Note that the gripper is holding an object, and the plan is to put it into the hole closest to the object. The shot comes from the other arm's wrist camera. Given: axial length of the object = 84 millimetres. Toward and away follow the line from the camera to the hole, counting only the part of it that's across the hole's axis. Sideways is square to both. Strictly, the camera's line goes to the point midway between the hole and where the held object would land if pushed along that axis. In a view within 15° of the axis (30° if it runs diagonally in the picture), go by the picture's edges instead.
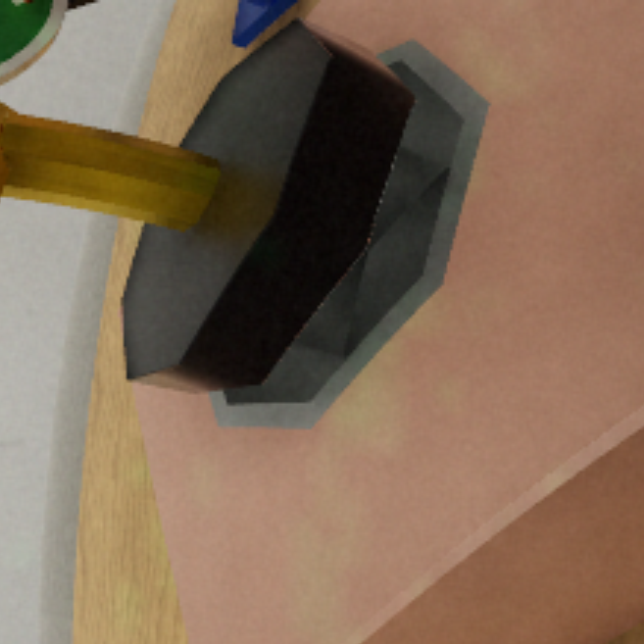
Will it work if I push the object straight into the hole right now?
Not yet. Swing the object's rear end 5° nearer to the camera, pivoting on its leading end. Then slide it straight in.
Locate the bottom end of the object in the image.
[280, 220]
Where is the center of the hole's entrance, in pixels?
[306, 229]
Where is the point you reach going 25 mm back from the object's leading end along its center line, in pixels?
[69, 164]
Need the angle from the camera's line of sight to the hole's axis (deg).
63°
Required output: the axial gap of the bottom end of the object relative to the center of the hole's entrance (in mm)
3 mm
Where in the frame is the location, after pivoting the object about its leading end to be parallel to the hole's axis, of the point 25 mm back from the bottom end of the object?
[70, 168]
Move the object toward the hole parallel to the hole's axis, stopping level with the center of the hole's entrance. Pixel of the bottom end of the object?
[305, 228]
